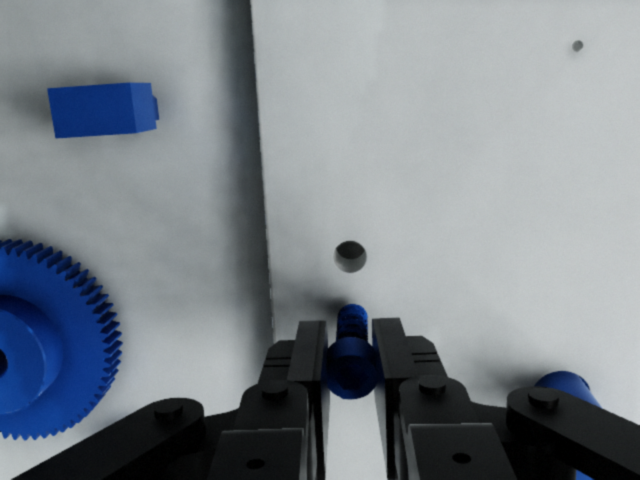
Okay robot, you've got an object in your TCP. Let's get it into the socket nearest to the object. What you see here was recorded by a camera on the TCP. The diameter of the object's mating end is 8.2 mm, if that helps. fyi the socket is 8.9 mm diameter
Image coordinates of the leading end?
[352, 316]
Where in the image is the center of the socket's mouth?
[349, 256]
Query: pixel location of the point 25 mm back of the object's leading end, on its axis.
[351, 369]
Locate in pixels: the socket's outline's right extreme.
[366, 257]
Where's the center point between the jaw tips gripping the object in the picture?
[350, 367]
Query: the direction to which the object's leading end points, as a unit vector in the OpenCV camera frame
[0.06, -0.40, 0.91]
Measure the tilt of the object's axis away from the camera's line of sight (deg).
30°
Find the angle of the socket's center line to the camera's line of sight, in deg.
15°
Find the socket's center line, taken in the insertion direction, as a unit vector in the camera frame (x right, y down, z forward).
[0.06, -0.24, 0.97]
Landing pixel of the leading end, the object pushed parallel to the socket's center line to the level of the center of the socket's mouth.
[352, 311]
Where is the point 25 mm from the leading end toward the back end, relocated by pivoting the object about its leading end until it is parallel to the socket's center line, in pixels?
[350, 354]
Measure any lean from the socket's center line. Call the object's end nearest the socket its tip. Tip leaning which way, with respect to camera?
Toward the camera.
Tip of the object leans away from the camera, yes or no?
No
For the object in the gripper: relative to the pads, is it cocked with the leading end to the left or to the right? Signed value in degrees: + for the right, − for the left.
3
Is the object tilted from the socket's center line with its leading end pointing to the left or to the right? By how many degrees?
Left, 1°
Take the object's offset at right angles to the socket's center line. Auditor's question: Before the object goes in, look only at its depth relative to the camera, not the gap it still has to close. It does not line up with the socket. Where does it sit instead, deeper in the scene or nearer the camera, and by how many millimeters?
Deeper in the scene, 16 mm
